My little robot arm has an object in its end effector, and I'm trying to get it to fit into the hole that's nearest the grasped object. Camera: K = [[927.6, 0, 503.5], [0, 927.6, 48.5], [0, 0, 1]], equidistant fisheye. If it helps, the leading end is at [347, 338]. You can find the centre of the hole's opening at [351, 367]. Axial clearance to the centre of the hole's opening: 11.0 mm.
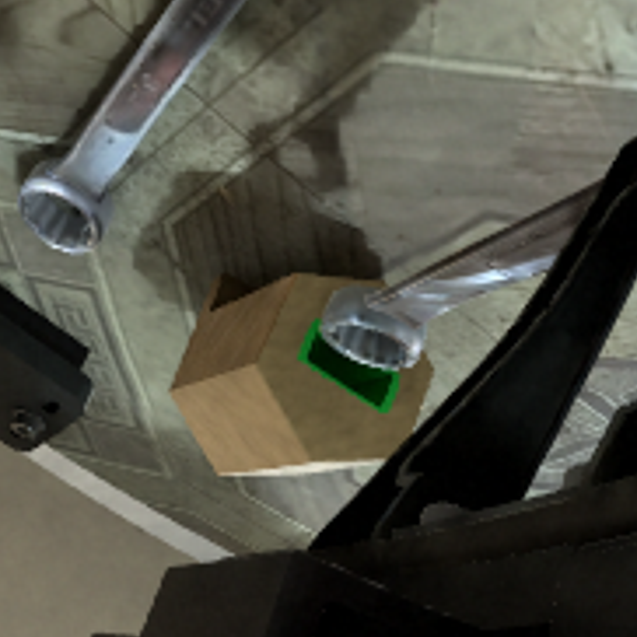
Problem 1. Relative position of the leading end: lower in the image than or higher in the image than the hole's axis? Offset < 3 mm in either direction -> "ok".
higher
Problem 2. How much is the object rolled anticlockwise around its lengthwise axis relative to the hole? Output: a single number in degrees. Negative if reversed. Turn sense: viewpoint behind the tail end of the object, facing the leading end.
4
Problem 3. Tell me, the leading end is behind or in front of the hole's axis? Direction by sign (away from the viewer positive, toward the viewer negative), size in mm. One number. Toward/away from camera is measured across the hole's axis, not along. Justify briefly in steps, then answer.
Leading end at [347, 338], hole at [351, 367]
Gap along the axis ≈ 11.0 mm
Pushed straight in, it lands at [323, 347]
Its miss has a component of 20.0 px toward the viewer
Scale that way ≈ 3.3 px/mm
Offset = 20.0 / 3.3 = 6.1 mm
Answer: -6.1
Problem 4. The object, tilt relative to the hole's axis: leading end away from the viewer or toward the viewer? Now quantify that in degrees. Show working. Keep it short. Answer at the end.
Leading end at [347, 338]
50 mm back along its center line: [476, 284]
If it were straight, that would be at [489, 288]
The difference has a component of 10.5 px toward the viewer
At about 3.62 px/mm, that's 10.5 / 3.62 = 2.9 mm
Its tail end leans asin(2.9 / 50) = 3° that way, so its leading end points away from the viewer
Answer: away, 3°
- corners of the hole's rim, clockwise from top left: [320, 324], [394, 374], [381, 409], [305, 359]
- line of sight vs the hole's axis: 36°
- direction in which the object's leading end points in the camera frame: [-0.63, 0.44, 0.64]
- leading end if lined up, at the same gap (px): [376, 360]
